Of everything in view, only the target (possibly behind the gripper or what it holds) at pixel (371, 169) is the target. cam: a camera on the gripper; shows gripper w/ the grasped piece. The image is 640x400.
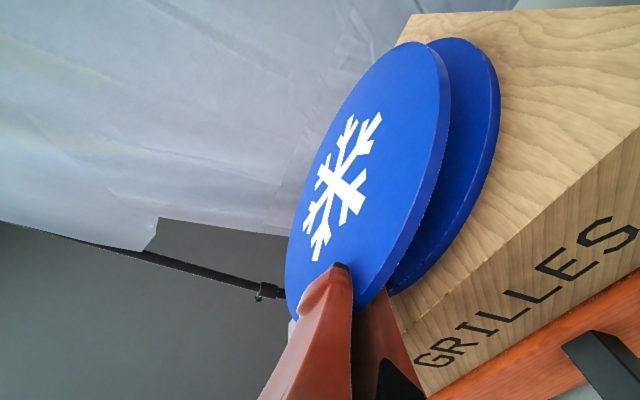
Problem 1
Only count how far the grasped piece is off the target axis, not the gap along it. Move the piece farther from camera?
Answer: Yes
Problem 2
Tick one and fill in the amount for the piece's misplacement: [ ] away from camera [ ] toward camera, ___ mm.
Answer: Toward camera, 7.1 mm
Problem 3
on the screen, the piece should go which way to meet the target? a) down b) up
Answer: b
